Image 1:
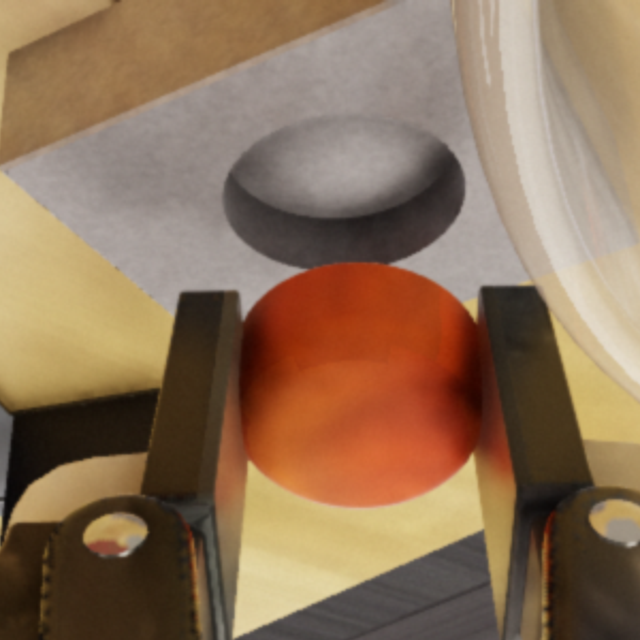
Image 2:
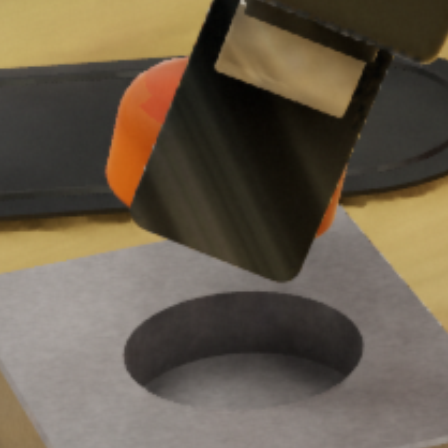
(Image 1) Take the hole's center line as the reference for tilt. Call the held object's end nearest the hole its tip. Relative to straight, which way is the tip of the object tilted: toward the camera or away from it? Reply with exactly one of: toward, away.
away
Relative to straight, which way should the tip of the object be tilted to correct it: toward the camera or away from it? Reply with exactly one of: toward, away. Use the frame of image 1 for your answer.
toward
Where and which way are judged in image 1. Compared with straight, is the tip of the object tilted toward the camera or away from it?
The tip is tilted 14° away from the camera.
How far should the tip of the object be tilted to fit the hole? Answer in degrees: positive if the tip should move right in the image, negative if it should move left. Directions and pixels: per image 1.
-4°
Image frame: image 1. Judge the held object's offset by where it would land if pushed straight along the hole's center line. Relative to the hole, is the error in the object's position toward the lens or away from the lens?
Away from the lens
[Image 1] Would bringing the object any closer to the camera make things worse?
No
